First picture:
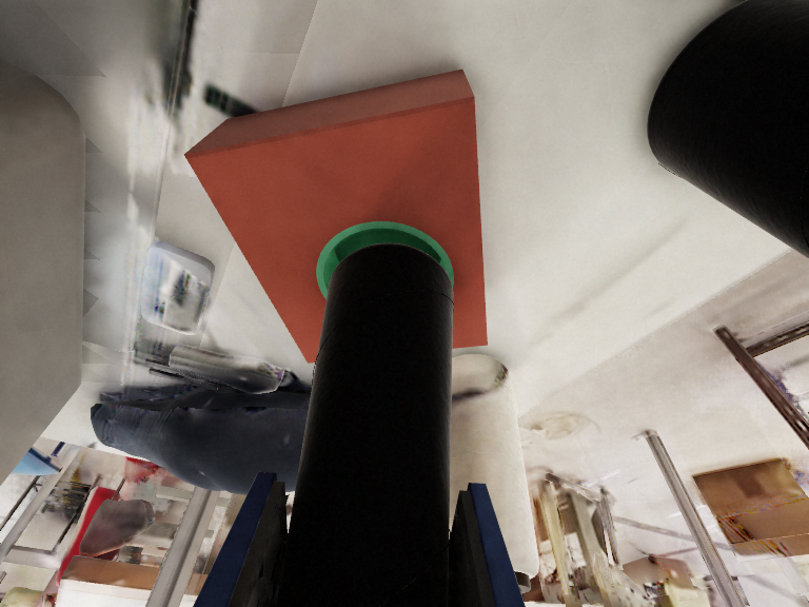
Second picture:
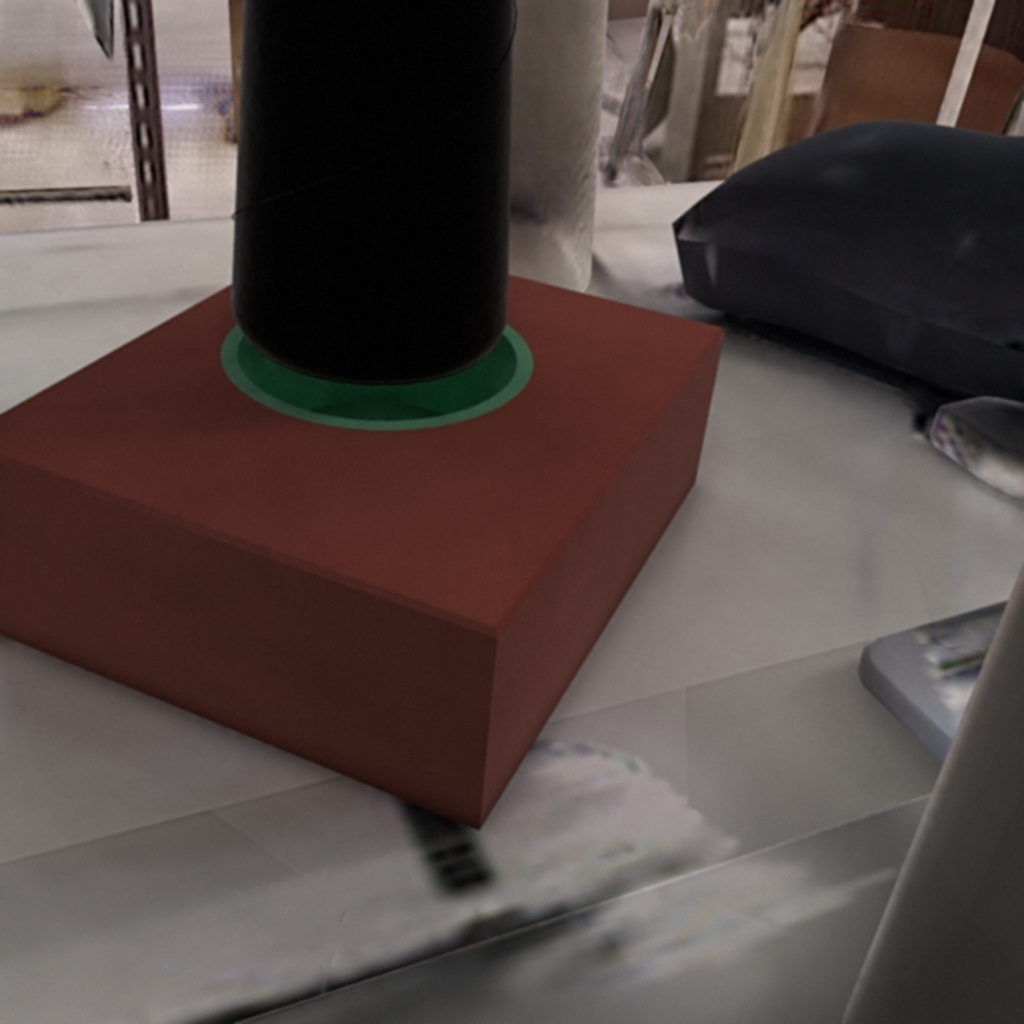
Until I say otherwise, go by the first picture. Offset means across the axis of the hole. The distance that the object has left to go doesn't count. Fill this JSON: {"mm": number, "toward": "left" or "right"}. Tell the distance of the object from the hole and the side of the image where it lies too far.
{"mm": 2.5, "toward": "right"}

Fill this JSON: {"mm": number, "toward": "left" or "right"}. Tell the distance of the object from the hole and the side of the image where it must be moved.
{"mm": 2.5, "toward": "left"}
